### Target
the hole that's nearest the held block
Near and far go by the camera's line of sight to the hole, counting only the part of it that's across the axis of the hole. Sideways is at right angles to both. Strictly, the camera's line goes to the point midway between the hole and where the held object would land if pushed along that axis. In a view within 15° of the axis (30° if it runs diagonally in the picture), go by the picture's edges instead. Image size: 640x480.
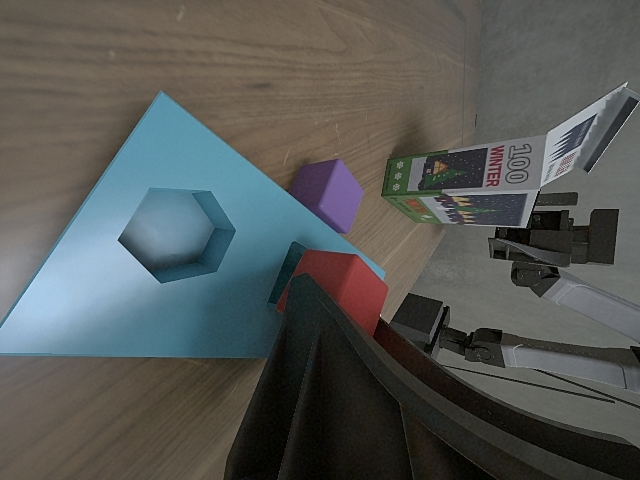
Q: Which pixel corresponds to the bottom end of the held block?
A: [310, 290]
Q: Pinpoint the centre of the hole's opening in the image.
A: [302, 281]
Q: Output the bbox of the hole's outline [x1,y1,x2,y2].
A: [265, 239, 330, 318]
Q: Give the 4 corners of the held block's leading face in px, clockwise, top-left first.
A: [305, 247], [339, 276], [316, 330], [273, 308]
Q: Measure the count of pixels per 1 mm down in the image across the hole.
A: 1.6
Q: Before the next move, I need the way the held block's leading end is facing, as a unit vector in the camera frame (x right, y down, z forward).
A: [-0.69, -0.04, 0.72]
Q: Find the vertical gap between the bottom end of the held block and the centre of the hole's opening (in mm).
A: 4.5 mm
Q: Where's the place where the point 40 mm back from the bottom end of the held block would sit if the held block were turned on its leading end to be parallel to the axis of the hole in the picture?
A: [364, 309]
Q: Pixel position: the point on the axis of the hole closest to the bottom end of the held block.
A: [307, 283]
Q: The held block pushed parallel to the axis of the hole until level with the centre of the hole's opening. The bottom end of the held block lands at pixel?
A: [306, 288]
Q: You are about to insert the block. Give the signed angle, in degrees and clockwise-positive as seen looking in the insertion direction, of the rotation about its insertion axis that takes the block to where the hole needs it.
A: -9°
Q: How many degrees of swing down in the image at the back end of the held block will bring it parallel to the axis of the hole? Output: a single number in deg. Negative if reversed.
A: 1
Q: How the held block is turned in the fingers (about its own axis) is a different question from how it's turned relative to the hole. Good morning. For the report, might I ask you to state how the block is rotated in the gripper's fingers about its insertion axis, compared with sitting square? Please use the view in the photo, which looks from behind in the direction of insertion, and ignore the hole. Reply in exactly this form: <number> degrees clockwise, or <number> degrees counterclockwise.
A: 9 degrees clockwise
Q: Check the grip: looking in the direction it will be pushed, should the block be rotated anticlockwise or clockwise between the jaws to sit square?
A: It should be rotated anticlockwise between the jaws.
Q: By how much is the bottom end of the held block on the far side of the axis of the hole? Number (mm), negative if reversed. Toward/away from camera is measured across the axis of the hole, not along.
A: 5.5
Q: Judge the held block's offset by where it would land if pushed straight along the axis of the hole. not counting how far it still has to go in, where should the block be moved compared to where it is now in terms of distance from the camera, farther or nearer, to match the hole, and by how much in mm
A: nearer, 5.5 mm
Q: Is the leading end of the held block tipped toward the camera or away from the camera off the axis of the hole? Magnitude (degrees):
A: away, 5°
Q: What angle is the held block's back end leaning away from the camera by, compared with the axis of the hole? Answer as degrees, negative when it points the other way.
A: -5
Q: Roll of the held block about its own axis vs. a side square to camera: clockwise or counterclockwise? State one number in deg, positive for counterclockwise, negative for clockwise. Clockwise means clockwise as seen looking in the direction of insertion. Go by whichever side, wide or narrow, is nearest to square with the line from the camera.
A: -12
